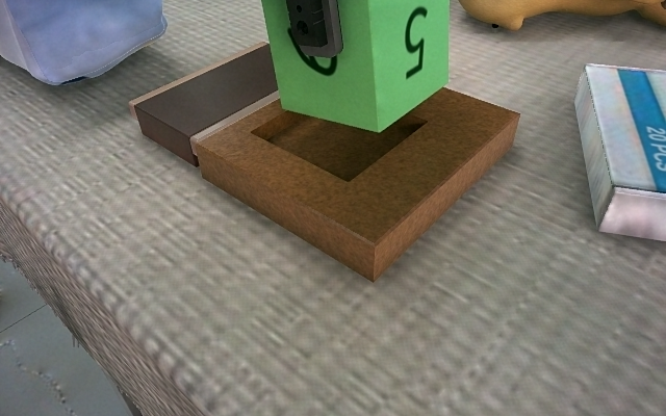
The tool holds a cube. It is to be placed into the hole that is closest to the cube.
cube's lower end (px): [365, 96]
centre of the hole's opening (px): [339, 126]
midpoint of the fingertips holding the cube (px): [367, 28]
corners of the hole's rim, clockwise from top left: [249, 132], [333, 84], [428, 121], [348, 182]
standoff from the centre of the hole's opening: 12 mm
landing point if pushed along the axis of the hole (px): [364, 116]

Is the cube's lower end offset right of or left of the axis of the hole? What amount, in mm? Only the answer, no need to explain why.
14 mm right

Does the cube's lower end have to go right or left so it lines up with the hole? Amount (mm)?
14 mm left

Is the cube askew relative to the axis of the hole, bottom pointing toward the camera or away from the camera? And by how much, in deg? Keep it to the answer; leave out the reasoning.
6° toward

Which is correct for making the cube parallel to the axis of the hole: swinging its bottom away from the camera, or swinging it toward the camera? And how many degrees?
6° away

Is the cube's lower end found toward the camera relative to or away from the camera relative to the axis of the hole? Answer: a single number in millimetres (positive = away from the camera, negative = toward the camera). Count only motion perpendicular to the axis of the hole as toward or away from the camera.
+11

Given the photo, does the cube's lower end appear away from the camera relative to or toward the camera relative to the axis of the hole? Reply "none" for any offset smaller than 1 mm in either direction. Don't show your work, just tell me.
away

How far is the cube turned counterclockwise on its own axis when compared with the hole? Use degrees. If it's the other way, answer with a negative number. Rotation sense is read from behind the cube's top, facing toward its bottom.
+2

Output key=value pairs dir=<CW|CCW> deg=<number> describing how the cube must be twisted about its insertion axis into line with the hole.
dir=CW deg=2
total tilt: 9°
